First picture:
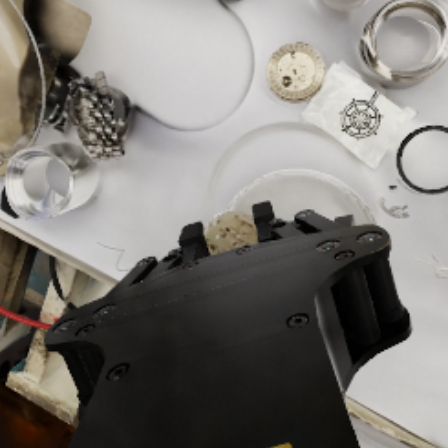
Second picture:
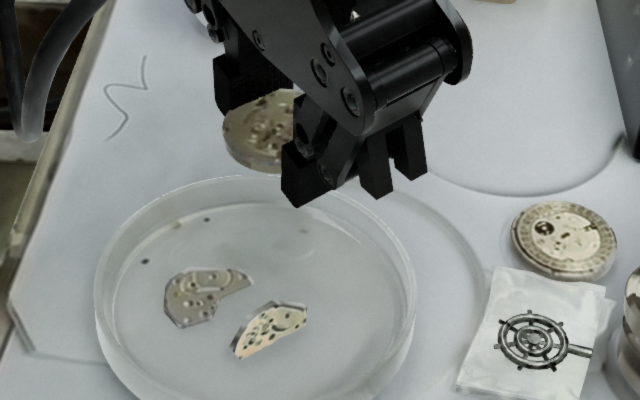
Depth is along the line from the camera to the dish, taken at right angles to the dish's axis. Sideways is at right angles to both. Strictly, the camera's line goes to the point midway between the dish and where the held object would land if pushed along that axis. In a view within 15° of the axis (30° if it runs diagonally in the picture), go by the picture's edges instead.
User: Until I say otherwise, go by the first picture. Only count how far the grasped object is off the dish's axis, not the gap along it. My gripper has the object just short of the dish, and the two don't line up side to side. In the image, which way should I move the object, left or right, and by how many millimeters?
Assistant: Right, 25.3 mm
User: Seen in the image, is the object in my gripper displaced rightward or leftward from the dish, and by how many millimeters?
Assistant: Leftward, 25.3 mm
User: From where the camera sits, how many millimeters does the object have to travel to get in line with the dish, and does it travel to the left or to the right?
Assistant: 25.3 mm, to the right
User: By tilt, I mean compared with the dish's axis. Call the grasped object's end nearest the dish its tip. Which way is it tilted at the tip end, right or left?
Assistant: left
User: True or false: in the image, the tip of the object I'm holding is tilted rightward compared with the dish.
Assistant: False
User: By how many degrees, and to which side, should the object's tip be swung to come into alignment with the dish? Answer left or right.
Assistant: 3.1 degrees, right
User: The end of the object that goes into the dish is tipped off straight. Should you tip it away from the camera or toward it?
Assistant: away
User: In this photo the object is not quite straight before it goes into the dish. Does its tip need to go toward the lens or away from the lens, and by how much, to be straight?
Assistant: Away from the lens, 3.0°
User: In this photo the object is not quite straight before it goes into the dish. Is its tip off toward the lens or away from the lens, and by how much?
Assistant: Toward the lens, 3.0°
